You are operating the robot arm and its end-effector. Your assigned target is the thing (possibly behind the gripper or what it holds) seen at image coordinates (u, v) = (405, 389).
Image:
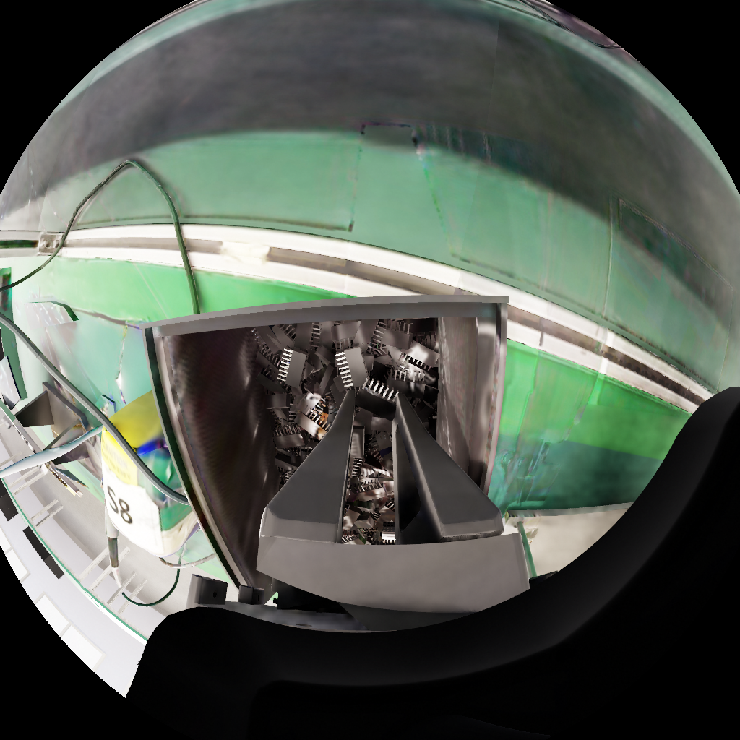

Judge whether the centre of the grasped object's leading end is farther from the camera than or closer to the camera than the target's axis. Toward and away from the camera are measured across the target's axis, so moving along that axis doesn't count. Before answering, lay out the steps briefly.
Leading end at [379, 396], target at [405, 389]
Gap along the axis ≈ 19.3 mm
Pushed straight on, it lands at [381, 384]
Its miss has a component of 3.3 px closer to the camera
Scale that way ≈ 1.75 px/mm
Offset = 3.3 / 1.75 = 1.9 mm
So: closer

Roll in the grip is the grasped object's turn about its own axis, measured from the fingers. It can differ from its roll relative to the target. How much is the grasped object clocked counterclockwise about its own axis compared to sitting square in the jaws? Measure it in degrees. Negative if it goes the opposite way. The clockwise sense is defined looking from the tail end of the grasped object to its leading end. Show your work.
Across its leading end, its midline runs from [359, 387] to [398, 405]
Square in the fingers, that would run from [358, 394] to [400, 398]
So it's rolled about 20° clockwise
So: -20

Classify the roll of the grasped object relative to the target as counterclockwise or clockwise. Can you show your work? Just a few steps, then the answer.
Across its leading end, its midline runs from [359, 387] to [398, 405]
Matched to the target, that would run from [358, 393] to [400, 399]
So it's rolled about 19° clockwise
So: clockwise

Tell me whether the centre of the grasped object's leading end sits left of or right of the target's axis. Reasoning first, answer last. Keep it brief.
Leading end at [379, 396], target at [405, 389]
Gap along the axis ≈ 19.3 mm
Pushed straight on, it lands at [381, 384]
Its miss has a component of 24.2 px left
Scale that way ≈ 1.84 px/mm
Offset = 24.2 / 1.84 = 13.2 mm
So: left
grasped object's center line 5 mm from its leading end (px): [378, 400]
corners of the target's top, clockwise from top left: [387, 379], [425, 383], [423, 398], [385, 394]
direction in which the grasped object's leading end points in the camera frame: [0.09, -0.27, 0.96]
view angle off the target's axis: 18°
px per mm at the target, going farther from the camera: 1.7
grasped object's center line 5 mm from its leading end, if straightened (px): [378, 400]
